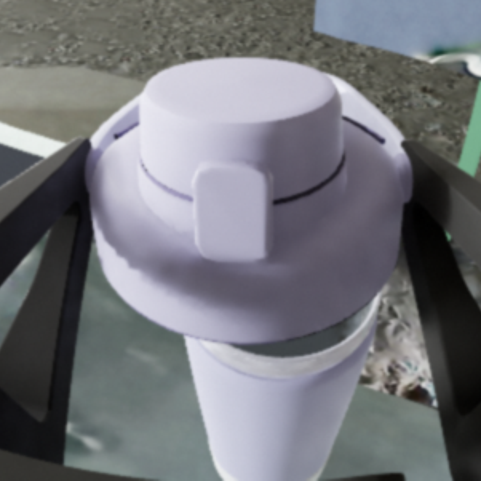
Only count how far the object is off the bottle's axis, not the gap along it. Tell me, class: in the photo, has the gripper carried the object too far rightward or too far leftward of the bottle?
It has carried it too far leftward.
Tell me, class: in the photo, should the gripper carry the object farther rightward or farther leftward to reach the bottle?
It should carry it farther rightward.
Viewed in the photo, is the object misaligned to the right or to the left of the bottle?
Left
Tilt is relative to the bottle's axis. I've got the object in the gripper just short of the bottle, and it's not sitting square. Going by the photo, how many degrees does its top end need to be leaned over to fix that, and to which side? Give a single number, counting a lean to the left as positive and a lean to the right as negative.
-2°
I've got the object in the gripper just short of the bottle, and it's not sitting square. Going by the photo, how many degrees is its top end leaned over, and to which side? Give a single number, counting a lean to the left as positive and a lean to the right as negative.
2°
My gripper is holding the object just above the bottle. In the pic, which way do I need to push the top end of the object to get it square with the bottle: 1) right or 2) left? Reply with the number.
1
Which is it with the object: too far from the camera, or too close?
Too close to the camera, 19.4 mm.
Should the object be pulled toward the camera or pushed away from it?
pushed
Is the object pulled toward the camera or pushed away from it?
pulled
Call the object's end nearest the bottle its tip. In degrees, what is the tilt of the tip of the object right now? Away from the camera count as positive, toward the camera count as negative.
-10°
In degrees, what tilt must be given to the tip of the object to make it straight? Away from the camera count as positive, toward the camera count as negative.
+10°
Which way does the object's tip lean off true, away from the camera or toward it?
Toward
